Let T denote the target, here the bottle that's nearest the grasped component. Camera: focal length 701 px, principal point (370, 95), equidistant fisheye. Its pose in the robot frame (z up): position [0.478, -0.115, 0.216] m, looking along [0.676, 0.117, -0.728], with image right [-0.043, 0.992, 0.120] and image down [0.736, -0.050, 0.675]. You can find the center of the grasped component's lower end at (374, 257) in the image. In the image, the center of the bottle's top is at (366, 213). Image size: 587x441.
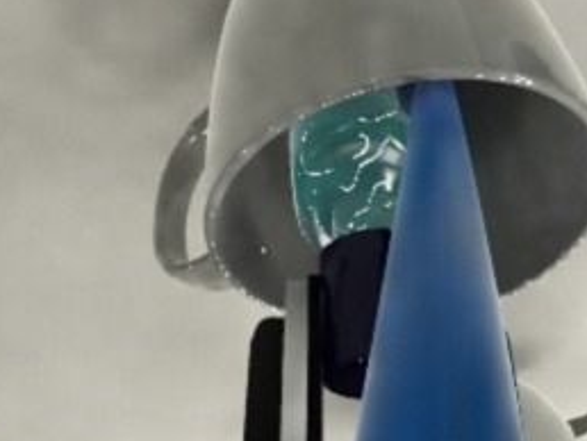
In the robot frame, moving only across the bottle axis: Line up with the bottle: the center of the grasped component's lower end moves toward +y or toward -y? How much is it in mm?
0 mm

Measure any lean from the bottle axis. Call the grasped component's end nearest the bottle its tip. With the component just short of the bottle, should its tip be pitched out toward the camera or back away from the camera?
Back away from the camera

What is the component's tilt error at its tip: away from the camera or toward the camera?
The tip is off by 4° toward the camera.

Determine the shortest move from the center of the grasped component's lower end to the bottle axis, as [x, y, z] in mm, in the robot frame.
[1.9, 0.1, 0.0]

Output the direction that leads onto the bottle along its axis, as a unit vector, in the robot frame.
[0.00, 0.00, -1.00]

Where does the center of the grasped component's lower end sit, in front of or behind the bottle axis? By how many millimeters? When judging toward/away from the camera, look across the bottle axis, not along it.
2 mm in front

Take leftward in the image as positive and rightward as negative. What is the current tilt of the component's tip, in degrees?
-2°

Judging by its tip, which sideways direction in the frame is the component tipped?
Right

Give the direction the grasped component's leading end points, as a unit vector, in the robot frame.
[-0.07, 0.03, -1.00]
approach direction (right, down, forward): [-0.12, -0.68, 0.73]
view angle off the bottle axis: 53 deg
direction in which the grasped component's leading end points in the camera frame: [-0.08, -0.73, 0.68]
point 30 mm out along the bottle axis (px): (385, 338)
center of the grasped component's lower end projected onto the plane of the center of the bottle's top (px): (366, 207)
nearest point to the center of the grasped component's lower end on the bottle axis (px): (374, 262)
